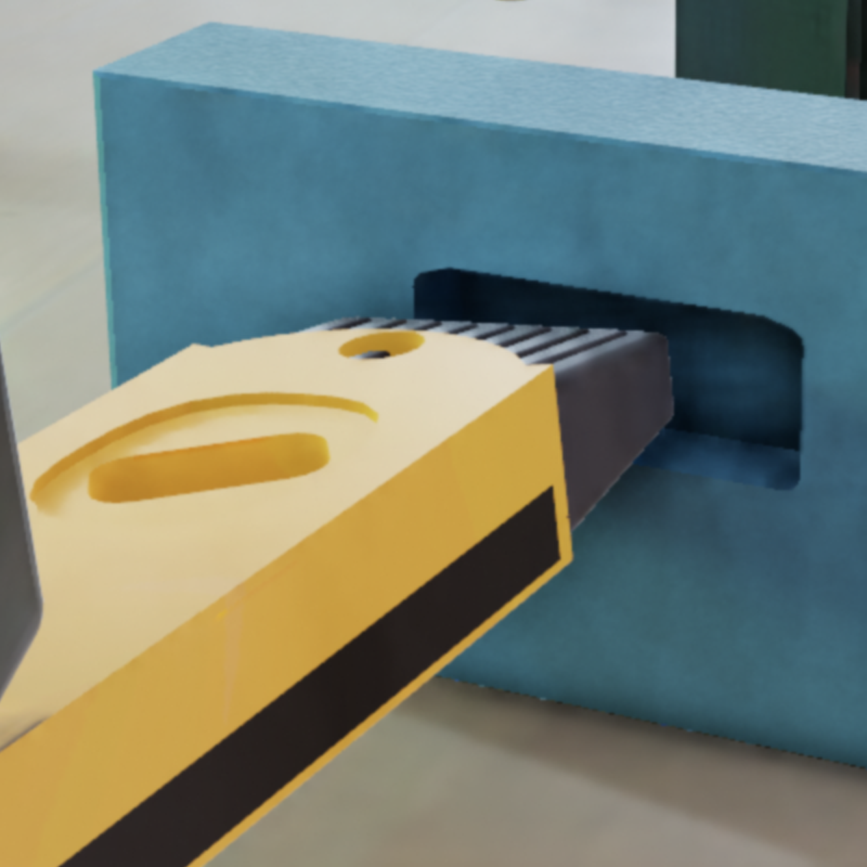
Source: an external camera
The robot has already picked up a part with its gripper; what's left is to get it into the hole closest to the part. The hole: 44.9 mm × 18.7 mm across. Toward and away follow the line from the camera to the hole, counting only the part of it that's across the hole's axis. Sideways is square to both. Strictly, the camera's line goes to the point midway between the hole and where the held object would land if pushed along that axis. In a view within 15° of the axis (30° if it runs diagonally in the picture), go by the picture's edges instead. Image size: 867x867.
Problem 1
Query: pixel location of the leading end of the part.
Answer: [508, 363]

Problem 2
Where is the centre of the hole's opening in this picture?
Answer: [602, 375]

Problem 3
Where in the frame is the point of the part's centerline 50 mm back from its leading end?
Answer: [264, 530]

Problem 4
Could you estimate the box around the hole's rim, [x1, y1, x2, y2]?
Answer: [412, 262, 803, 493]

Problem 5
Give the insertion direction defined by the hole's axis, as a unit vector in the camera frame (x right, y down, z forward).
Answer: [0.45, -0.33, 0.83]

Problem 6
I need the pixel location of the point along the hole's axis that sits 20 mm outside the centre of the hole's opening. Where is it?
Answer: [516, 438]

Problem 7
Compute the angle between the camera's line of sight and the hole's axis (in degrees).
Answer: 32°

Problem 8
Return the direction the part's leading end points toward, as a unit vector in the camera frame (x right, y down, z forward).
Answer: [0.45, -0.33, 0.83]

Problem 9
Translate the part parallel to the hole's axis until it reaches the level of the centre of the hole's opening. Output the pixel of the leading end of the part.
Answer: [508, 363]

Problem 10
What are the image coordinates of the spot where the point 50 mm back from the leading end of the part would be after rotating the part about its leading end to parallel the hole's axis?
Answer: [265, 530]

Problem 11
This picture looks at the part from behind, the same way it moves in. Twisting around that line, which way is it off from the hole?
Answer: Counterclockwise.

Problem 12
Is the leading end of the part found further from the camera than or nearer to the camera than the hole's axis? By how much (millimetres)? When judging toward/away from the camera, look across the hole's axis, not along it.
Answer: further, 8.7 mm

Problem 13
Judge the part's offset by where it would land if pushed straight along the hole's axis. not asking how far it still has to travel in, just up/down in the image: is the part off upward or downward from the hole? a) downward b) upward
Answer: b

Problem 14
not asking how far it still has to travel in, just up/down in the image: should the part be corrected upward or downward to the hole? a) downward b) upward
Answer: a

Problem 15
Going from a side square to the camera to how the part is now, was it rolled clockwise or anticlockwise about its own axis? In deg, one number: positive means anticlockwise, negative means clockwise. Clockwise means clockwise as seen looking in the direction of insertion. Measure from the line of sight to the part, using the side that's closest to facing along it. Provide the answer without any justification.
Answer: -33

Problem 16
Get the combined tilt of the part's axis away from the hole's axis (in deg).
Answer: 0°
